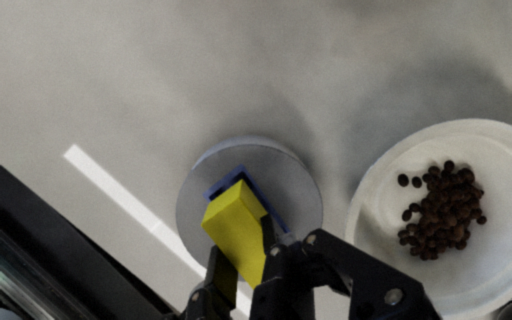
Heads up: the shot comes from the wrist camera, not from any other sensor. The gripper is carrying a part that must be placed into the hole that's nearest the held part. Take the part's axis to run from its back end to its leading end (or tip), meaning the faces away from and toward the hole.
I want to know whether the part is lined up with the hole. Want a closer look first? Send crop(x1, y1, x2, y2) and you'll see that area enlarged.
crop(160, 130, 330, 300)
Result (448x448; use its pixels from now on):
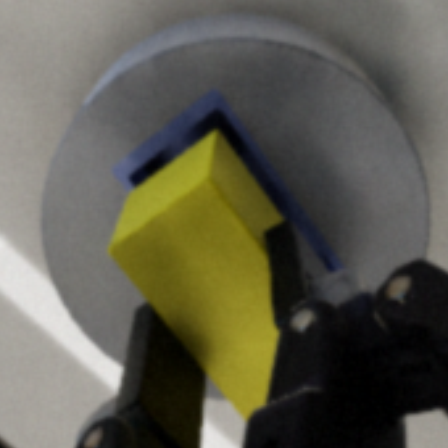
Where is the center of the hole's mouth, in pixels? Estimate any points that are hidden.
(237, 229)
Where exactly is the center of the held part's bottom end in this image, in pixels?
(237, 246)
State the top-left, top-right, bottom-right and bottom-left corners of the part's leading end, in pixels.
(123, 188), (219, 128), (345, 303), (254, 354)
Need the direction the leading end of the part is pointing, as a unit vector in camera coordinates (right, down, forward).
[-0.01, -0.31, 0.95]
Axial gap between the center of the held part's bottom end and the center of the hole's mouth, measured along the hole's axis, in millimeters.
10 mm
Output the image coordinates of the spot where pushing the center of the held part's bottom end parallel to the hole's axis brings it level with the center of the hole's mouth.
(236, 230)
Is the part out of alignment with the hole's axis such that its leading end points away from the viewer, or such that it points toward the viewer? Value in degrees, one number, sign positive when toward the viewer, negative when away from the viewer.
5
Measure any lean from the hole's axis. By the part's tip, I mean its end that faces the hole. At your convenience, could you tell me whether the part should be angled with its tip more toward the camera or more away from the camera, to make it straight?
Away
